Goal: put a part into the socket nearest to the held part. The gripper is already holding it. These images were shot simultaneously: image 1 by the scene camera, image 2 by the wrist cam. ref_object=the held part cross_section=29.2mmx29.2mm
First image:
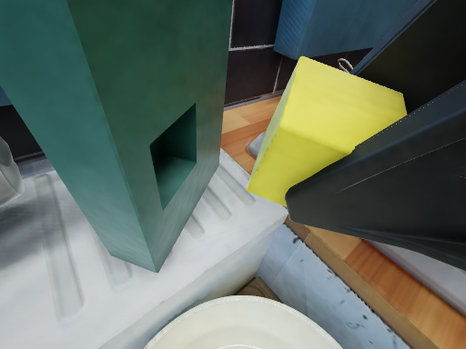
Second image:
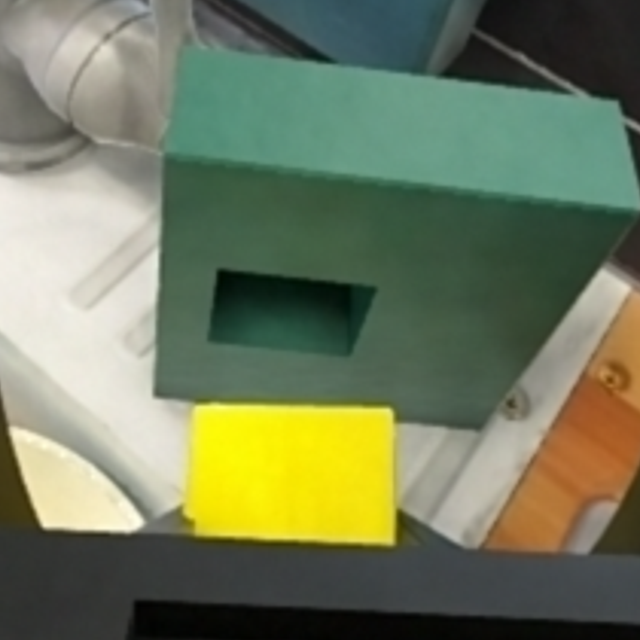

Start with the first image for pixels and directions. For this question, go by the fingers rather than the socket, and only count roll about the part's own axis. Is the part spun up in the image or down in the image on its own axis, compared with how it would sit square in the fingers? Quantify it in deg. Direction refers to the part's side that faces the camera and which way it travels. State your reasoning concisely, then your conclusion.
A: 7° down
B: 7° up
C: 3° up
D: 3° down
Across its leading end, its midline runs from [256, 156] to [292, 83]
Square in the fingers, that would run from [255, 160] to [293, 80]
So it's rolled about 7° down in the image
Final answer: A
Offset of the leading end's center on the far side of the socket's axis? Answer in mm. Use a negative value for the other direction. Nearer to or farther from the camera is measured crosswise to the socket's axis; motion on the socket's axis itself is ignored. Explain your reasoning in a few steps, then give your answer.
The first image: leading end at [270, 127], socket at [179, 156]
The second image: leading end at [301, 429], socket at [288, 315]
Let g be the gap along the axis, d the offset away from the first image's camera, and s the offset downward in the first image
s ≈ -16.8 mm
In the first image it looks 22.4 mm out along the axis: 0.92 g + 0.39 d + 0.05 s = 22.4
In the second image it looks 3.4 mm across the axis (right is positive): 0.74 d - 0.67 s = 3.4
Solving: g = 29.8 mm, d = -10.6 mm
Final answer: -10.6
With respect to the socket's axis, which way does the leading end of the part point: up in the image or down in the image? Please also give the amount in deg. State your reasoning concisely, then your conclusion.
Leading end at [270, 127]
20 mm back along its center line: [335, 152]
If it were straight, that would be at [341, 145]
The difference has a component of 7.4 px down in the image
At about 3.63 px/mm, that's 7.4 / 3.63 = 2.0 mm
Its rear end leans asin(2.0 / 20) = 6° that way, so its leading end points up in the image
Final answer: 6° up
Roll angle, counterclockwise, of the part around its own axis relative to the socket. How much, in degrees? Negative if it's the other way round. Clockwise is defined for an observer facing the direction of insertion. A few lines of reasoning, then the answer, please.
Across its leading end, its midline runs from [256, 156] to [292, 83]
Matched to the socket, that would run from [254, 163] to [293, 77]
So it's rolled about 13° counterclockwise
Final answer: 13
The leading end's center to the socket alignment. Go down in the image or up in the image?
Down
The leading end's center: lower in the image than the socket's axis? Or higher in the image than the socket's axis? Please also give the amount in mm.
16.8 mm higher
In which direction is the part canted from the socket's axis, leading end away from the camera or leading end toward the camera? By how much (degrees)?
6° toward
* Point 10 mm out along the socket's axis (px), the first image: [204, 163]
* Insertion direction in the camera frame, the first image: [-0.95, -0.28, 0.14]
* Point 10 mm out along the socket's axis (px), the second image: [284, 364]
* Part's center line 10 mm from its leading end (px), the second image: [299, 498]
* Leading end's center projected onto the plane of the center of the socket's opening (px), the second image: [309, 265]
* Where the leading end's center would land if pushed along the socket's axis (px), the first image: [177, 104]
